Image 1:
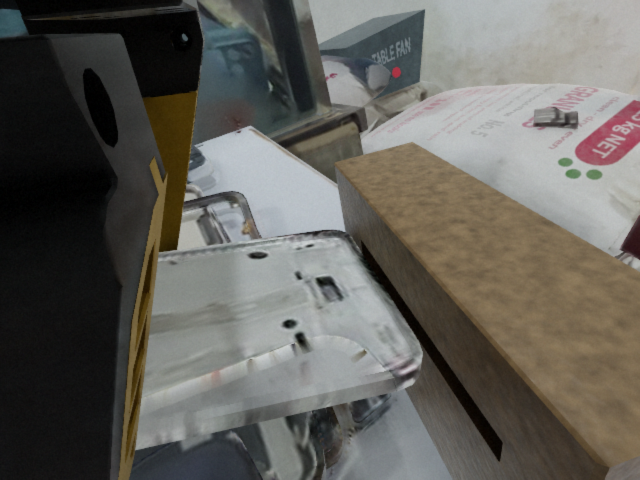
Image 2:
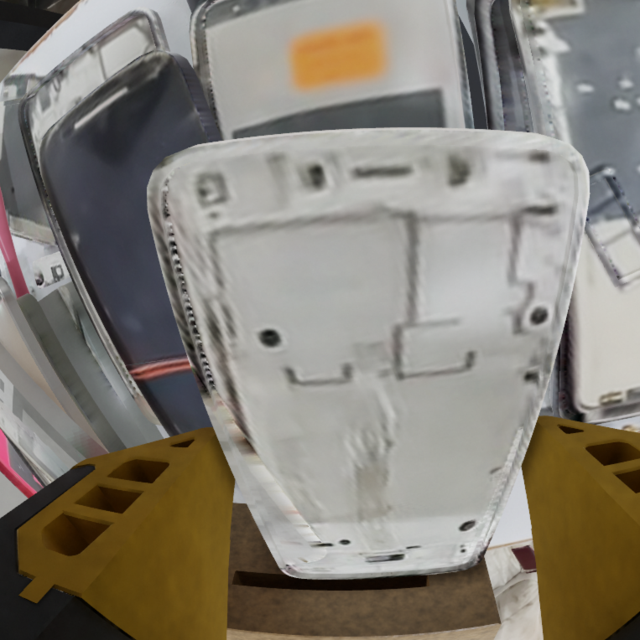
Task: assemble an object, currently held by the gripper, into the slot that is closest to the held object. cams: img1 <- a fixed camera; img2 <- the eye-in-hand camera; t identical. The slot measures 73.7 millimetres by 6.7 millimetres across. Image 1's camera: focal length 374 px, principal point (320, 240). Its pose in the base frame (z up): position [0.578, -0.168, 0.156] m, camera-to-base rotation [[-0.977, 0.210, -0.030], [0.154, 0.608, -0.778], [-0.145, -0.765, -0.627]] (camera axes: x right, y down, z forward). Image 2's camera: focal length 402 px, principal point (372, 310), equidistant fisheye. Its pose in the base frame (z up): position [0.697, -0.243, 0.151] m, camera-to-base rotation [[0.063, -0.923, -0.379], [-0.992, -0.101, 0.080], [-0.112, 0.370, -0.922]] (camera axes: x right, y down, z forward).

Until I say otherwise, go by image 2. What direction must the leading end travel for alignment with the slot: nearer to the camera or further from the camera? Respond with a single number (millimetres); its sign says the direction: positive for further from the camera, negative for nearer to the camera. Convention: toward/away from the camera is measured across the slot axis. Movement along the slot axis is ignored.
-1.1
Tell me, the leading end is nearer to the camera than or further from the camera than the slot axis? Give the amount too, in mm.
1.1 mm further
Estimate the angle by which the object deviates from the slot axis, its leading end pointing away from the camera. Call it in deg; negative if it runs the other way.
9
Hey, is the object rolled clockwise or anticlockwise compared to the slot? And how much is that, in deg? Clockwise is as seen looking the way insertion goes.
1 degree anticlockwise
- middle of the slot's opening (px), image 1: (409, 316)
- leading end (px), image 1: (378, 285)
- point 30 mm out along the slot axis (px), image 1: (297, 352)
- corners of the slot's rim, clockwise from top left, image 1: (360, 238), (502, 442), (499, 463), (362, 254)
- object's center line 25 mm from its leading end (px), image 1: (298, 298)
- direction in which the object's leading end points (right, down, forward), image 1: [0.97, -0.14, 0.18]
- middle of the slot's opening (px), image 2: (328, 583)
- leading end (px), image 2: (381, 572)
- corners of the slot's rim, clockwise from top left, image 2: (235, 570), (427, 571), (429, 586), (231, 584)
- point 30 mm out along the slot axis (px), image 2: (317, 538)
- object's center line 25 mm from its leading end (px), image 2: (380, 544)
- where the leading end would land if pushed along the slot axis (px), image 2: (381, 573)
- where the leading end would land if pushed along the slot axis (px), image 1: (381, 284)
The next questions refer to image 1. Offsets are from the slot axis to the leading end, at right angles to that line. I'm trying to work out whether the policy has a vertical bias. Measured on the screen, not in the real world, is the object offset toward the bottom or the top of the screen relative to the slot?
Top
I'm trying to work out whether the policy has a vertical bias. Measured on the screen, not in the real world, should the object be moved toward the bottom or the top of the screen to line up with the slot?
Bottom
